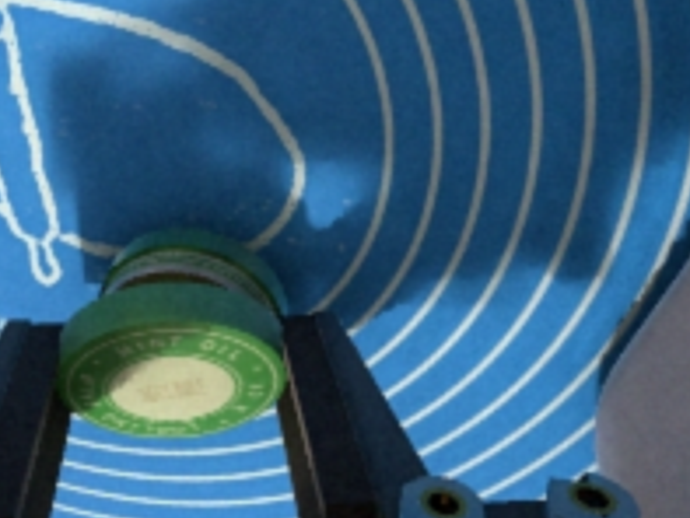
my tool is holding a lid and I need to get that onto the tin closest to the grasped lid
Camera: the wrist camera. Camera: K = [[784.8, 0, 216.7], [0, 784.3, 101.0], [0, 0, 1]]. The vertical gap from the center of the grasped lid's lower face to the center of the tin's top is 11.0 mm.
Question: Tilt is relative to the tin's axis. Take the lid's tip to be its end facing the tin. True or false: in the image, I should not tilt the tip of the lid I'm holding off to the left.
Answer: True

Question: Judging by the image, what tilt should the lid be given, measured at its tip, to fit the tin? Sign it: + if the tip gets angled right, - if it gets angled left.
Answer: 17°

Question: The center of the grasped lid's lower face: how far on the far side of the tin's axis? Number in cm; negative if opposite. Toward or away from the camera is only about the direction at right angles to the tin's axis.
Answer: -0.81

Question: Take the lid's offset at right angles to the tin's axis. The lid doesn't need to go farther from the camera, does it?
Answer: Yes, it does.

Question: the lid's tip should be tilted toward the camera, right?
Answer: no

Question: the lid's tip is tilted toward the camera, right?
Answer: yes

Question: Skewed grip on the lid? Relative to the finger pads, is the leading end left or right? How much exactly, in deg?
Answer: 0°

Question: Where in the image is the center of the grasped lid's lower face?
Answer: (172, 349)

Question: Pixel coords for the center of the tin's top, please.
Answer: (183, 343)

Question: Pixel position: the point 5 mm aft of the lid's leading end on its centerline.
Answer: (172, 371)

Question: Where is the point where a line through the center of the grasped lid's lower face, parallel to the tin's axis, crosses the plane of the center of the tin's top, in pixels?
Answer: (184, 314)
